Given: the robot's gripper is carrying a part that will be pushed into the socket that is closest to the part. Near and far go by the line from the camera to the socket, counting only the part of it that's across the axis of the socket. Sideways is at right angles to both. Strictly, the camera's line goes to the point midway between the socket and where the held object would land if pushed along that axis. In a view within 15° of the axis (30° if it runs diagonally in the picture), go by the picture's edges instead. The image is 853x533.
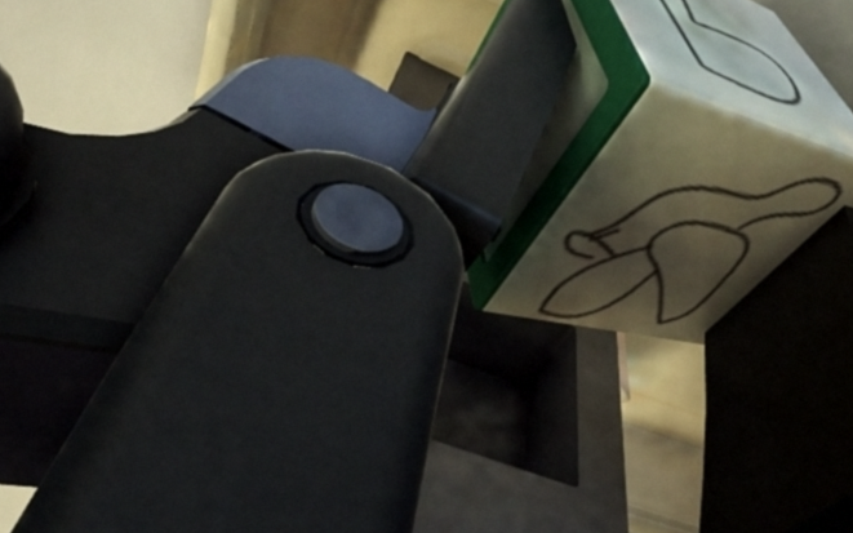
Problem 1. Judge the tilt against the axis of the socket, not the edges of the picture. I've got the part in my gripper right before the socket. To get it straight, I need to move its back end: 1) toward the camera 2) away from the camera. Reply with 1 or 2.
2
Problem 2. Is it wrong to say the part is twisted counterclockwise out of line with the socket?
No
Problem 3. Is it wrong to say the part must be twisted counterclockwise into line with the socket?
Yes
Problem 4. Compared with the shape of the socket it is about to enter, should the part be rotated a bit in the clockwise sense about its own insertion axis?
Yes
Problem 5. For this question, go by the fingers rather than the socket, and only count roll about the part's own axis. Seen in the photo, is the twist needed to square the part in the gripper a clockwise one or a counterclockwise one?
It's a clockwise twist.
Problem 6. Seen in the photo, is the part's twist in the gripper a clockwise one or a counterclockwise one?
It's a counterclockwise twist.
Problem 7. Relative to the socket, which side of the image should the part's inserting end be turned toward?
Right
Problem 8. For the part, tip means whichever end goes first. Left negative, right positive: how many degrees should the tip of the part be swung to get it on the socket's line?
2°
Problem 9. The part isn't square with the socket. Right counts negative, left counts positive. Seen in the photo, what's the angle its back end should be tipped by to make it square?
2°
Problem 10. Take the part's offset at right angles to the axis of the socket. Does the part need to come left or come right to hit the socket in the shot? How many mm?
Left, 0.7 mm
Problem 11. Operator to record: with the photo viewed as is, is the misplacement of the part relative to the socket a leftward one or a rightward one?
Rightward
